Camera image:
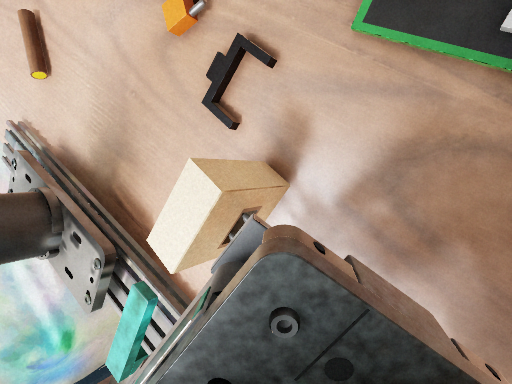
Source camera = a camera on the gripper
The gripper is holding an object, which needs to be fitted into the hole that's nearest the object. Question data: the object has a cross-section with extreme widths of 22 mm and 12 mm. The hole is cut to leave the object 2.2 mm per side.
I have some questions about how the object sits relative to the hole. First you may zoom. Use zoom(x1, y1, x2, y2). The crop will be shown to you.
zoom(180, 170, 280, 270)
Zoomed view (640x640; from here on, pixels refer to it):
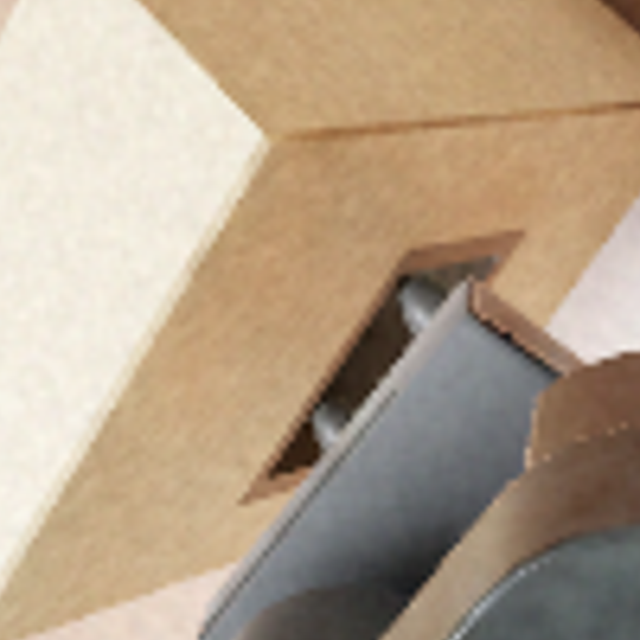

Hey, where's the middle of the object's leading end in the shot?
(368,349)

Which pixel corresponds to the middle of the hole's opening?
(384,366)

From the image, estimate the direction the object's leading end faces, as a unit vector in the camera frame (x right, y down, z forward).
[-0.65, -0.63, 0.43]

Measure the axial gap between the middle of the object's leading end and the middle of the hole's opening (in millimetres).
1.3 mm

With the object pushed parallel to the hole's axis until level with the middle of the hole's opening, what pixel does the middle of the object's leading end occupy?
(359,340)

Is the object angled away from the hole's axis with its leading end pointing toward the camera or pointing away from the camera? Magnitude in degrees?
away, 2°

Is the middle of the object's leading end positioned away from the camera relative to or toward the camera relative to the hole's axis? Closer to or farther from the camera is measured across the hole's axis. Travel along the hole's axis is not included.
toward

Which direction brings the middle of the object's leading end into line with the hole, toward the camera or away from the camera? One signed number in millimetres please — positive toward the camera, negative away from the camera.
-9.3

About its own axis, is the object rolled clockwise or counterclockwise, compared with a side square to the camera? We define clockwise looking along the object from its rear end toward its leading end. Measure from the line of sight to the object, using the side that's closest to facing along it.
counterclockwise

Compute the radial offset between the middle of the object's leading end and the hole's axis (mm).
9.3 mm
